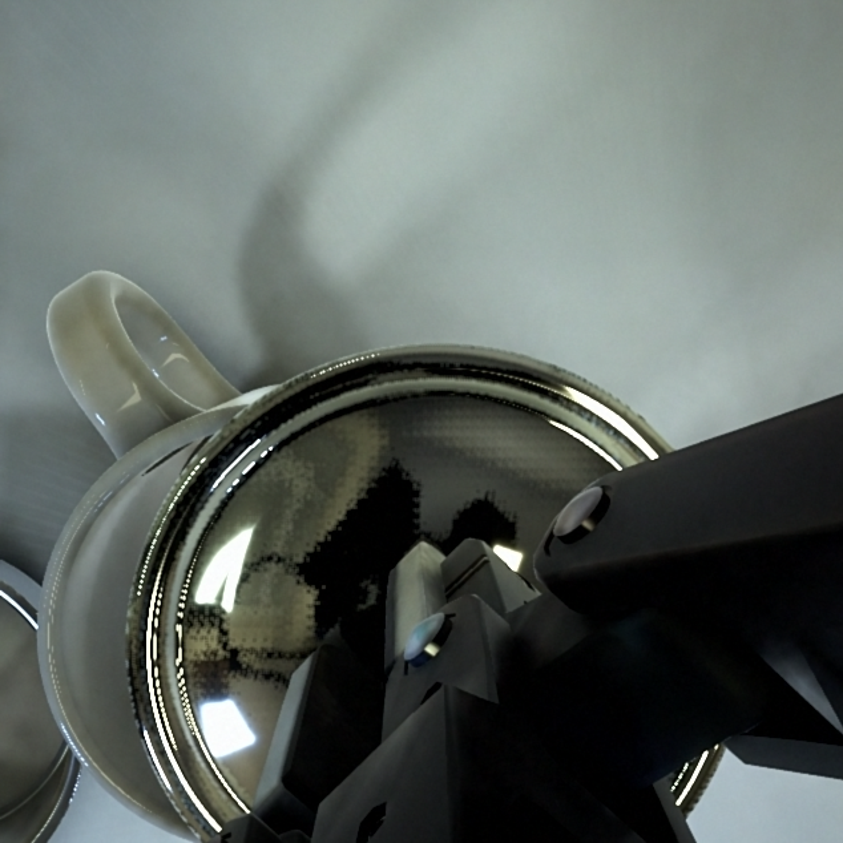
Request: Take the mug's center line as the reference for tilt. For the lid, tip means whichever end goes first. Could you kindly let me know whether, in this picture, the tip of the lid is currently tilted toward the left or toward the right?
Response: The tip is tilted toward the right.
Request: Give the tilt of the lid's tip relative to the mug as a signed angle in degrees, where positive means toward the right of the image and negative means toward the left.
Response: +5°
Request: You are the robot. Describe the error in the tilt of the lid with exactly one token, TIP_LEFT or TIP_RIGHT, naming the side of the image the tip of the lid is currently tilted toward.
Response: TIP_RIGHT
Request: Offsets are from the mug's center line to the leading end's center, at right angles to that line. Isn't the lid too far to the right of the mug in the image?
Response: Yes
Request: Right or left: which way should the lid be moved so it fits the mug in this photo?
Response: left
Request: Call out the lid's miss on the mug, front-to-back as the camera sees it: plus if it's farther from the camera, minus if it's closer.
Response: -1.1 mm
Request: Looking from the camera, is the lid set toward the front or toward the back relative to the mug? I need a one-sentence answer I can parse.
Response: It is set toward the front.
